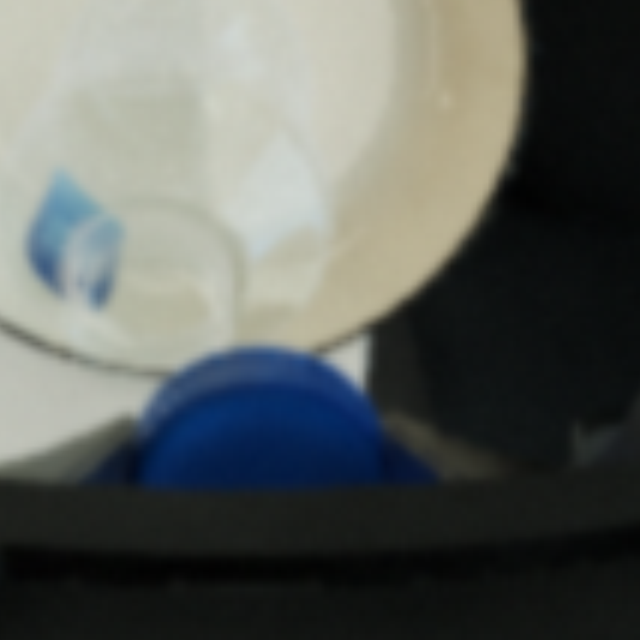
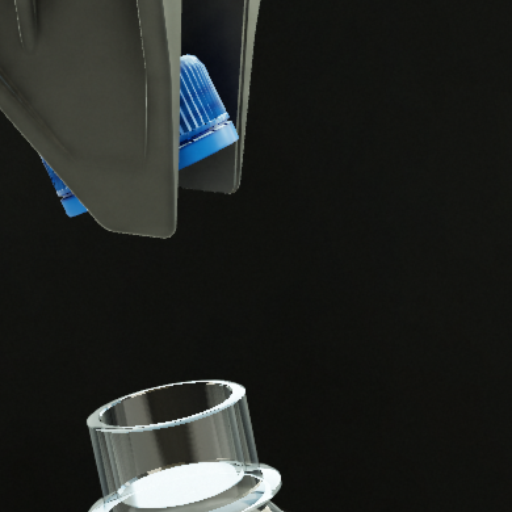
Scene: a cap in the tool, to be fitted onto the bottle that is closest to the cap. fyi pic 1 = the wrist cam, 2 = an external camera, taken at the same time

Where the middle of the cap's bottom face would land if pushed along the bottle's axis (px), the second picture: [192, 373]

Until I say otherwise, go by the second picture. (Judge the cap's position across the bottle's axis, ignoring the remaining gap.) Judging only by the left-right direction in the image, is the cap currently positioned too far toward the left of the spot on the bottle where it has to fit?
No

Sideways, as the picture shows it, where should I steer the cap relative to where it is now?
Further left

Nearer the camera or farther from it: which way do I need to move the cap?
Nearer the camera.

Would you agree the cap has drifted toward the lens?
No
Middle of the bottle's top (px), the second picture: [165, 403]
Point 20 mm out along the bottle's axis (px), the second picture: [142, 287]
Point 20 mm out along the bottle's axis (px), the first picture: [134, 397]
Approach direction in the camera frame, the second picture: [0.16, 0.96, 0.21]
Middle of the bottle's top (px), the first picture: [145, 328]
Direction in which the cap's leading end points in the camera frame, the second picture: [0.41, 0.90, 0.13]
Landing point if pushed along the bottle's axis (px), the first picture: [255, 323]
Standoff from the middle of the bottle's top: 35.2 mm
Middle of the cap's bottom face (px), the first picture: [257, 454]

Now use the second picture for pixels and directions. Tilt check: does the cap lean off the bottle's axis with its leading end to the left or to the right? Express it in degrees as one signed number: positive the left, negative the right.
-14.2
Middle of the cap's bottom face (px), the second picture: [154, 177]

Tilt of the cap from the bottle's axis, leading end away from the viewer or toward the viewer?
Toward

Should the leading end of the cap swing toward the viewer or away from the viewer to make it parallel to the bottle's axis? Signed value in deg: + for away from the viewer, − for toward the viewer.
6.2

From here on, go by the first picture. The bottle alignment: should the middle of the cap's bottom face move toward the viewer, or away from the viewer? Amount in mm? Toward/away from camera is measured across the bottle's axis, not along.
Away, 2.3 mm

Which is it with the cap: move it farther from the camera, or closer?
Move it farther from the camera, 2.3 mm.
